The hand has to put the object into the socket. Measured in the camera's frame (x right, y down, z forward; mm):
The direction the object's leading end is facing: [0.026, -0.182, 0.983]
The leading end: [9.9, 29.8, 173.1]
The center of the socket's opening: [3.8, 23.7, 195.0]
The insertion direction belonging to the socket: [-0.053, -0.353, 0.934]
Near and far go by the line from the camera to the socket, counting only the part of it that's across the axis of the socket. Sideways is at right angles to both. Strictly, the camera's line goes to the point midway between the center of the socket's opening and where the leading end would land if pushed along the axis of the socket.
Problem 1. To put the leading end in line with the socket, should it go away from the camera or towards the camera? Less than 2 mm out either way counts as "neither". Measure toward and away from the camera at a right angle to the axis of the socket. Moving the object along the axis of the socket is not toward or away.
neither
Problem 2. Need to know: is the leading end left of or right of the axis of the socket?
Right
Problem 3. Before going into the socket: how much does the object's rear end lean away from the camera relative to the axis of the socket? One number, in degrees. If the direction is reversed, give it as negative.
-10.9
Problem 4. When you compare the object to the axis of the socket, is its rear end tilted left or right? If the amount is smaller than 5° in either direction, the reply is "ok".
ok
